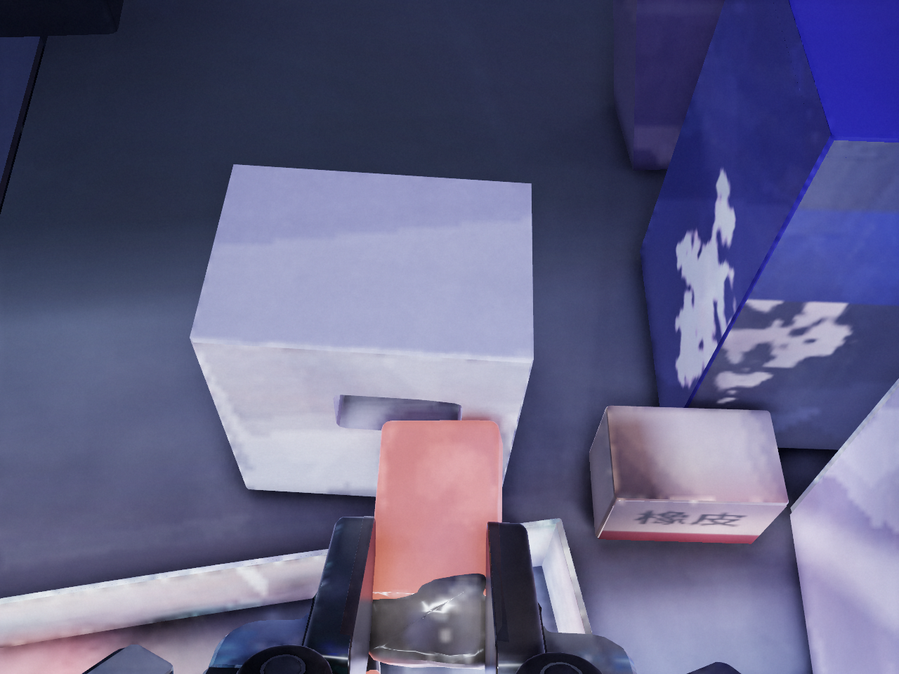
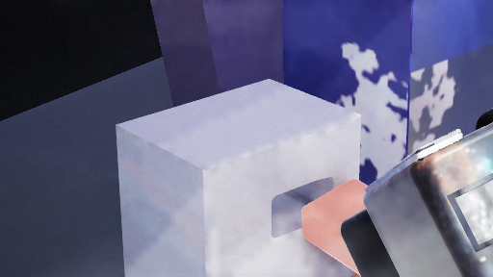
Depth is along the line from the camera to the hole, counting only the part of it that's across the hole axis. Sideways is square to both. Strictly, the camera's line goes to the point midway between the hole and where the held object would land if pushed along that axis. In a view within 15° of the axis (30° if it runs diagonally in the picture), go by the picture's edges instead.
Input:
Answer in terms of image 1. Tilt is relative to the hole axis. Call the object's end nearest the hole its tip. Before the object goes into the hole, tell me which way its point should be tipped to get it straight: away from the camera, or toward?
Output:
Away
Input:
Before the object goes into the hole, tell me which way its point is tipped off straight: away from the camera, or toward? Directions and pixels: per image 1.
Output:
Toward
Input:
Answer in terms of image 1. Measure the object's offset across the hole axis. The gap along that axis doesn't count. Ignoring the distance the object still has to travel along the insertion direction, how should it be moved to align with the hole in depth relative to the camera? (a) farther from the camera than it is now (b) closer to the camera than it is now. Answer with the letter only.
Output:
b
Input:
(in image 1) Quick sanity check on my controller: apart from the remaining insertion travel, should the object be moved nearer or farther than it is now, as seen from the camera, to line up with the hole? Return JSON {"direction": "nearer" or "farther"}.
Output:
{"direction": "nearer"}
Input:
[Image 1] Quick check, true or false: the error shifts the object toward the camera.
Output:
False
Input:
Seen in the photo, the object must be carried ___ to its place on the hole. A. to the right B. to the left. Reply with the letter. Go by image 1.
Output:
B
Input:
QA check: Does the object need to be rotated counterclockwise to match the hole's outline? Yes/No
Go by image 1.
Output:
No
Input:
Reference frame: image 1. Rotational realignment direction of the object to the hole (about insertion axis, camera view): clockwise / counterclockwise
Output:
clockwise
